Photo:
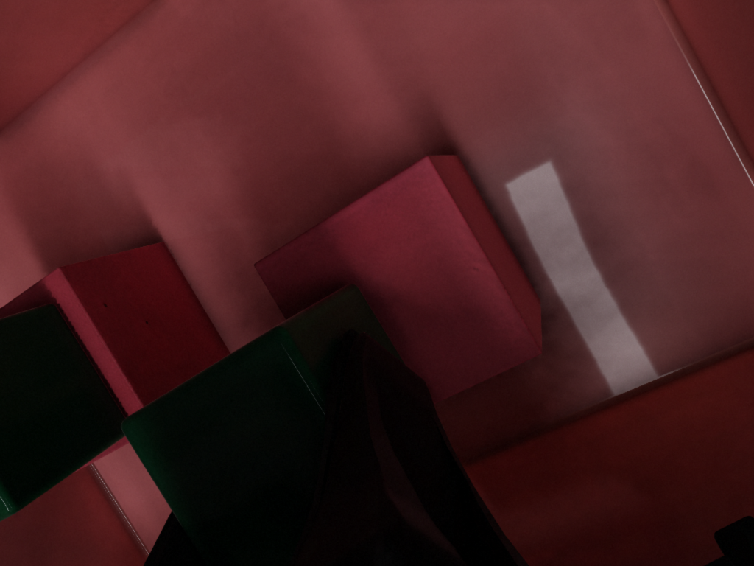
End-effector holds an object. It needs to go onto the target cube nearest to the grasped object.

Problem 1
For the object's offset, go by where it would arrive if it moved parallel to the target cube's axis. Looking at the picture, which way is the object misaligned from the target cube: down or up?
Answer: Down
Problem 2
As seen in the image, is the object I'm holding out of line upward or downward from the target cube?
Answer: downward
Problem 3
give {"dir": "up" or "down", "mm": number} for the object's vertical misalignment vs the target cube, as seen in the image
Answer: {"dir": "down", "mm": 25.4}
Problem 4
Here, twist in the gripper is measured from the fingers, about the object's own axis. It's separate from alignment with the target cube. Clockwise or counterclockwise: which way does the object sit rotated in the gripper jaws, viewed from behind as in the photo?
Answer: Clockwise
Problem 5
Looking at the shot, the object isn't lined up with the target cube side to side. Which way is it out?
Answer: Left
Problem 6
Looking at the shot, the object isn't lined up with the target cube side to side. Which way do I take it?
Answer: Right
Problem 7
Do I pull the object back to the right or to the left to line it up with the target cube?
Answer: right
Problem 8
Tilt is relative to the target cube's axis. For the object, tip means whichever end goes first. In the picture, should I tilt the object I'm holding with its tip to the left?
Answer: Yes
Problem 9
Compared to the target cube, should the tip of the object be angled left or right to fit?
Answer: Left.
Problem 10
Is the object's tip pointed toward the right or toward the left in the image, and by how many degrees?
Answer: Toward the right, 2°
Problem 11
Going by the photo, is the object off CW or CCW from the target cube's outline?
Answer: It's off 2° CCW.
